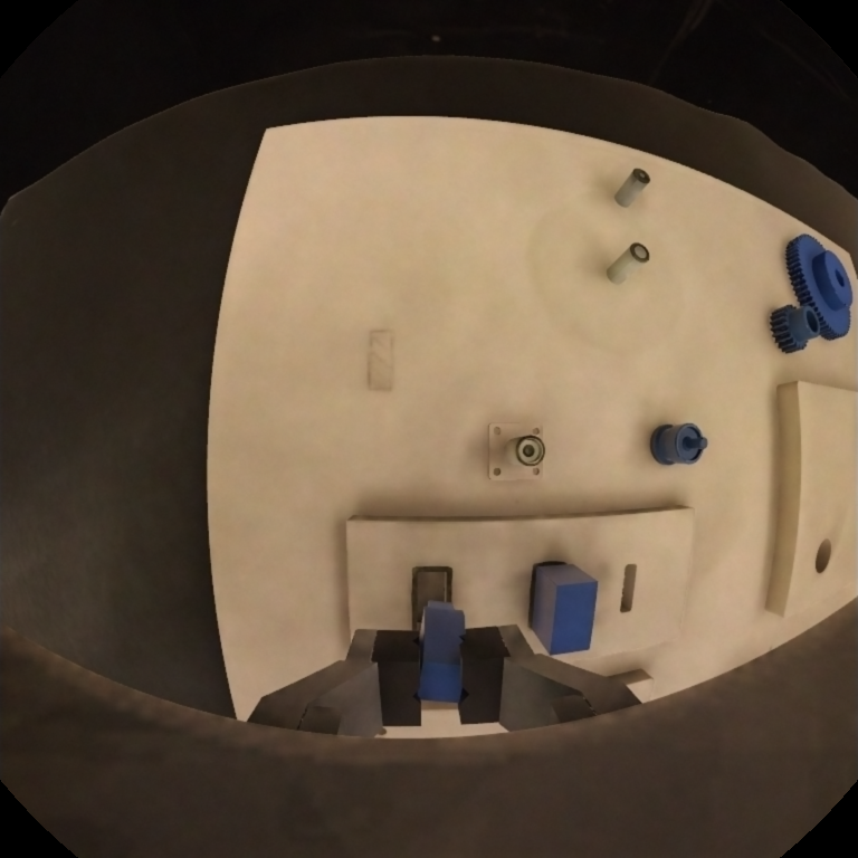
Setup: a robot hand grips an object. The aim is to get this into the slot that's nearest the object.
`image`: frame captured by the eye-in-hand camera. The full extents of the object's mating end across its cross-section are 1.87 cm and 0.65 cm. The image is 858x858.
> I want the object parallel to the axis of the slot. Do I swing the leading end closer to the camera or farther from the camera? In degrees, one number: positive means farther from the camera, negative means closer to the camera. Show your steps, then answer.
If it were straight, the object would be seen about 27° from end-on
It's seen about 25° from end-on
Its tail end leans 27 - 25 = 2° closer to the camera, so its leading end points farther from the camera
So: -2

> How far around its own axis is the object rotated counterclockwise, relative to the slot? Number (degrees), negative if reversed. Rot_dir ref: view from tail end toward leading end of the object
-8

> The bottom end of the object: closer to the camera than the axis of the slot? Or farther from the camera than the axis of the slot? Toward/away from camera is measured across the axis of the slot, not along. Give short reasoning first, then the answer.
Leading end at (435, 632), slot at (431, 603)
Gap along the axis ≈ 11.7 mm
Pushed straight in, it lands at (433, 615)
Its miss has a component of 11.6 px farther from the camera
Scale that way ≈ 3.0 px/mm
Offset = 11.6 / 3.0 = 3.9 mm
So: farther

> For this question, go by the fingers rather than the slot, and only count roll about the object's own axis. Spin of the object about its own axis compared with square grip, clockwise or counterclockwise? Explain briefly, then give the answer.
Across its leading end, its midline runs from (423, 631) to (447, 633)
Square in the fingers, that would run from (423, 632) to (447, 631)
So it's rolled about 9° clockwise
So: clockwise
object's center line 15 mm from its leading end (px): (438, 658)
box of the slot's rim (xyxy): [417, 571, 447, 634]
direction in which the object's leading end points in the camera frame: [-0.03, 0.10, 0.99]
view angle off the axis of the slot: 22 deg
